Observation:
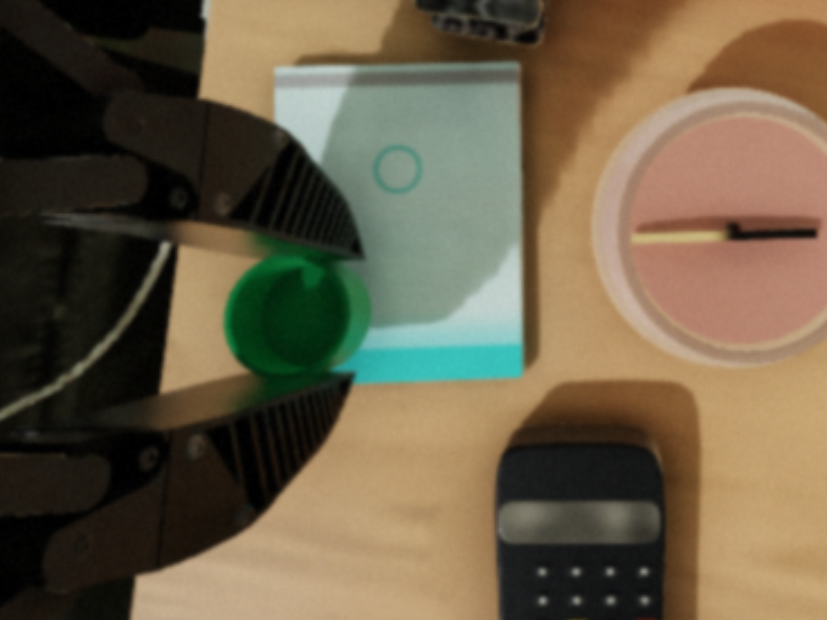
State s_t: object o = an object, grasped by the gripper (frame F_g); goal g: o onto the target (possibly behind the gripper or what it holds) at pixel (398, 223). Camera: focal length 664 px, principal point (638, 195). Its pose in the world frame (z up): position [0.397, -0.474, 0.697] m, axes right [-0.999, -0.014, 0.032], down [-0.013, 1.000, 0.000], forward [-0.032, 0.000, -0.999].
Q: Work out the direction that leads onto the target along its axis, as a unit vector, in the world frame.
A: [0.00, 0.00, -1.00]
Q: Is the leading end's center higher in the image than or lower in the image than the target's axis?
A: lower
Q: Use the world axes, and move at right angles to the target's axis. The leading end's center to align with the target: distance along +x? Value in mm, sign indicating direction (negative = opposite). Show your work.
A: Move down in the image ≈ -17.9 mm, along [-0.28, 0.96, 0.00]
Move farther from the camera ≈ -24.0 mm, along [0.96, 0.28, 0.00]
x: -17.9 × -0.28 + -24.0 × 0.96 = -18.0 mm
Final answer: -18.0
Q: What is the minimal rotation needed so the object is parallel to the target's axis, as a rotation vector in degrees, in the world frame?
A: [-9, -1, 0]
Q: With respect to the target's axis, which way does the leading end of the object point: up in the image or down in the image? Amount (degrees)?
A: down, 9°
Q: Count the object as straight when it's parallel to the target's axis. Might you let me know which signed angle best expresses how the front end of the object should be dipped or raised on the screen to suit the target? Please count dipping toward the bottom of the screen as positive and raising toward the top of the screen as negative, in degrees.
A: -9°
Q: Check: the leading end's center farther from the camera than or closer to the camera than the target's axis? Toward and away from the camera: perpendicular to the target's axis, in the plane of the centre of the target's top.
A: farther
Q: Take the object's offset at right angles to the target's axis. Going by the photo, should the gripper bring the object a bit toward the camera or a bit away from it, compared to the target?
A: A bit toward the camera, 24.0 mm.
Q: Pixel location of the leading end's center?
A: (315, 314)
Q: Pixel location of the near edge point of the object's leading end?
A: (372, 298)
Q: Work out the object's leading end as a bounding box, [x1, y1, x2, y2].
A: [257, 257, 373, 373]
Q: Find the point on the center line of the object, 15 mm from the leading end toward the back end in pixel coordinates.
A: (287, 316)
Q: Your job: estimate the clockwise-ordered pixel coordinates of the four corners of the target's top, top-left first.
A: (273, 63), (517, 61), (522, 381), (277, 387)
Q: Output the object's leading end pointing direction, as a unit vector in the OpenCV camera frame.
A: [-0.02, 0.16, 0.99]
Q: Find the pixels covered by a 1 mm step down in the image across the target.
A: 3.6
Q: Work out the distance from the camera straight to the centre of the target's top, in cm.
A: 19.8 cm
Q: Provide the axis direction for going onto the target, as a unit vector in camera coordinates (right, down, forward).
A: [-0.03, 0.00, 1.00]
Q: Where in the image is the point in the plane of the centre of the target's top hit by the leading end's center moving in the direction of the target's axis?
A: (332, 308)
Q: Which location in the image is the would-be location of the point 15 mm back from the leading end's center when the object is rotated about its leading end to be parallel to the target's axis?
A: (287, 325)
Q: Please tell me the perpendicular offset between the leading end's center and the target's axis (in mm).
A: 30.0 mm
